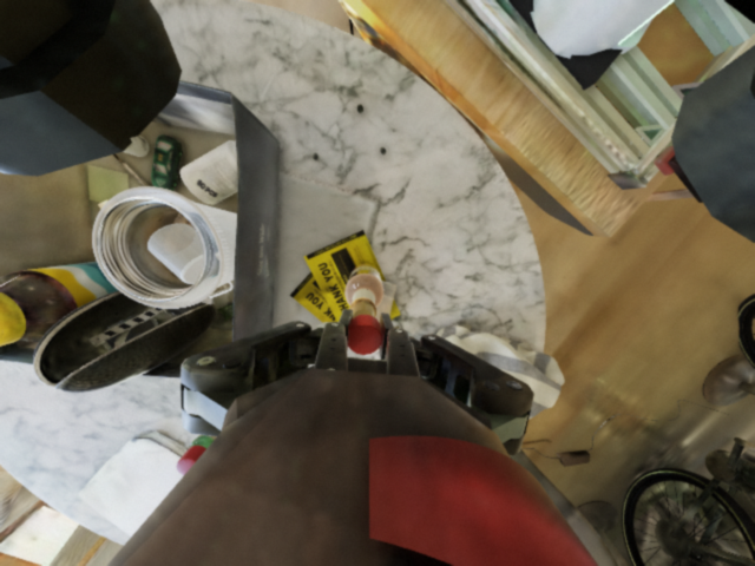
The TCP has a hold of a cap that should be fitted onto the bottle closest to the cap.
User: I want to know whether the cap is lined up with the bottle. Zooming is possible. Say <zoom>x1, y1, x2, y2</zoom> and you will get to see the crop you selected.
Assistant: <zoom>300, 260, 420, 380</zoom>
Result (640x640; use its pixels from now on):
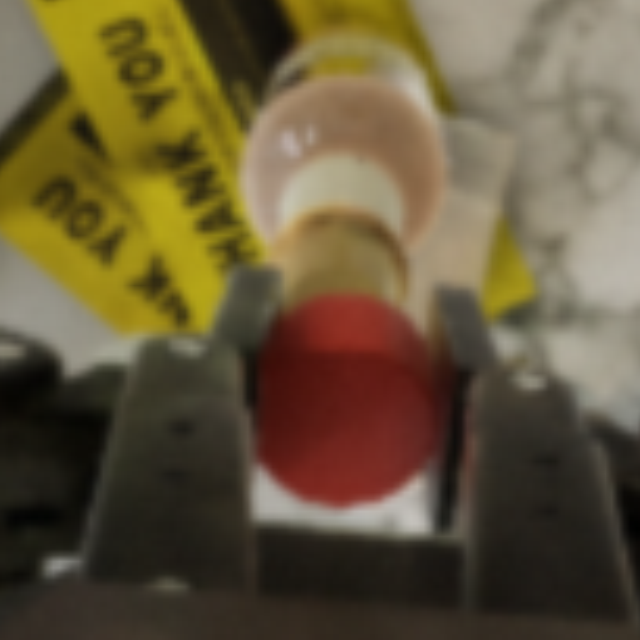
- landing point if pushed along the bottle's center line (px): (348, 278)
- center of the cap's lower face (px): (345, 368)
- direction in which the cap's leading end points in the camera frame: [-0.03, -0.35, 0.93]
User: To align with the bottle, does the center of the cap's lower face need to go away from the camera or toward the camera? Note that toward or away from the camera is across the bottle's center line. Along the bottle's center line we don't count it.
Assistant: away
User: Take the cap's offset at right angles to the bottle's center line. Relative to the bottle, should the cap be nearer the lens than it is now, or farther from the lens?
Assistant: Farther
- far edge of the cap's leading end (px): (342, 441)
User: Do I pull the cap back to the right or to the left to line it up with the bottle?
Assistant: left
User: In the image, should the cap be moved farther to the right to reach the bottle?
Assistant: No
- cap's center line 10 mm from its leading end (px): (344, 410)
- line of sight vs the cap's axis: 32°
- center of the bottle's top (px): (335, 317)
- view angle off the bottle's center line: 22°
